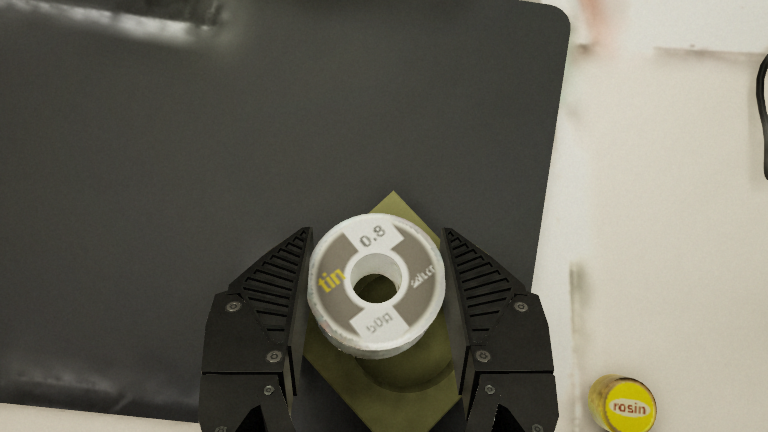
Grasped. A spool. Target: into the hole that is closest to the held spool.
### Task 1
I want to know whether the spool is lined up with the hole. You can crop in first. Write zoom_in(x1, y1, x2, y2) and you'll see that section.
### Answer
zoom_in(270, 50, 590, 370)
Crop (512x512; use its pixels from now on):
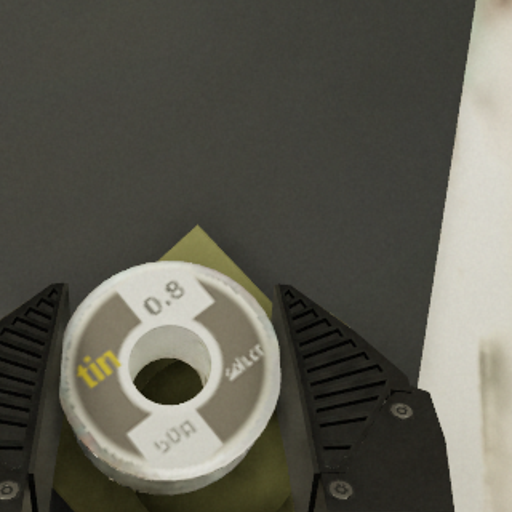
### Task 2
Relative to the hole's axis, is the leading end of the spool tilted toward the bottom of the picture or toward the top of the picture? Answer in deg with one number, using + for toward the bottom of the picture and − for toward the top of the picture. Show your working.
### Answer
Leading end at [167, 393]
30 mm back along its center line: [172, 364]
If it were straight, that would be at [172, 391]
The difference has a component of 27.1 px toward the top of the picture
At about 4.02 px/mm, that's 27.1 / 4.02 = 6.7 mm
Its tail end leans asin(6.7 / 30) = 13° that way, so its leading end points toward the bottom of the picture
Answer: 13
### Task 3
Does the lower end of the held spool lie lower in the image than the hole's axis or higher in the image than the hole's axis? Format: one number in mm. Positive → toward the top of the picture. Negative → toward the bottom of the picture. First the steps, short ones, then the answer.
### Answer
Leading end at [167, 393], hole at [220, 446]
Gap along the axis ≈ 7.3 mm
Pushed straight in, it lands at [166, 393]
Its miss has a component of 53.0 px toward the top of the picture
Scale that way ≈ 3.45 px/mm
Offset = 53.0 / 3.45 = 15.4 mm
Answer: 15.4
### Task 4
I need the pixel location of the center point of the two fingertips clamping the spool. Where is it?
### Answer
[170, 316]
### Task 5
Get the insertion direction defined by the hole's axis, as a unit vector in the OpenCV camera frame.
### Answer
[-0.06, 0.17, 0.98]
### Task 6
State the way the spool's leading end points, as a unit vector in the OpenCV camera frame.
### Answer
[-0.06, 0.39, 0.92]
